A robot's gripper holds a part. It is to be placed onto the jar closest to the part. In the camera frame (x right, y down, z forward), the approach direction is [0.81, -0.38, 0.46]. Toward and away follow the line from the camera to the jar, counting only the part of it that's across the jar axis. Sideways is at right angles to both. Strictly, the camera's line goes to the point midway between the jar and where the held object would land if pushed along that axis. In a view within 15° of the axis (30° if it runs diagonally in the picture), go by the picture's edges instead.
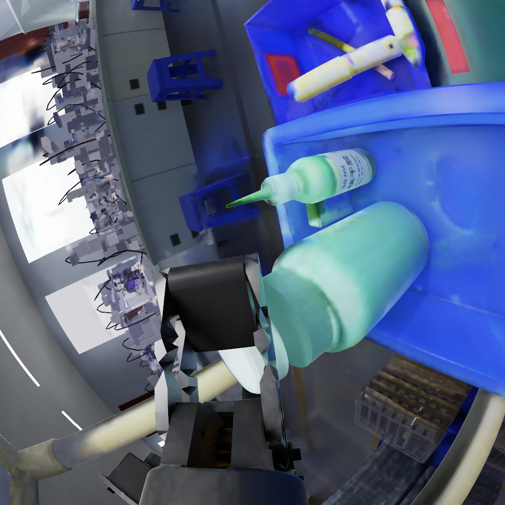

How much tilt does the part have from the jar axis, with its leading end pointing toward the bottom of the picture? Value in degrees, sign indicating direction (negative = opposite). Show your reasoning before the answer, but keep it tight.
Leading end at (253, 333)
10 mm back along its center line: (239, 341)
If it were straight, that would be at (240, 341)
The difference has a component of 0.5 px toward the top of the picture
At about 1.63 px/mm, that's 0.5 / 1.63 = 0.3 mm
Its back end leans asin(0.3 / 10) = 2° that way, so its leading end points toward the bottom of the picture
So: 2

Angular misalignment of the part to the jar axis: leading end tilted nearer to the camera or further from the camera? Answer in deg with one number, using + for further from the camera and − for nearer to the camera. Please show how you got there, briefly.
If it were straight, the part would be seen about 72° from end-on
It's seen about 70° from end-on
Its back end leans 72 - 70 = 2° nearer to the camera, so its leading end points further from the camera
So: 2

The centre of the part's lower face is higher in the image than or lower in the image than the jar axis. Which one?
Higher

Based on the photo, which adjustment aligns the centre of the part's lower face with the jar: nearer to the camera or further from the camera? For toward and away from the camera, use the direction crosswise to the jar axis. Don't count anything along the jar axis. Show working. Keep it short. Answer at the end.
Leading end at (253, 333), jar at (276, 326)
Gap along the axis ≈ 11.2 mm
Pushed straight on, it lands at (267, 324)
Its miss has a component of 6.0 px further from the camera
Scale that way ≈ 0.63 px/mm
Offset = 6.0 / 0.63 = 9.5 mm
So: Nearer

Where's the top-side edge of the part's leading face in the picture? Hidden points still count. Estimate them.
(227, 288)

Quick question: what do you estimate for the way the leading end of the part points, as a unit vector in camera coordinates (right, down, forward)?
[0.82, -0.34, 0.46]
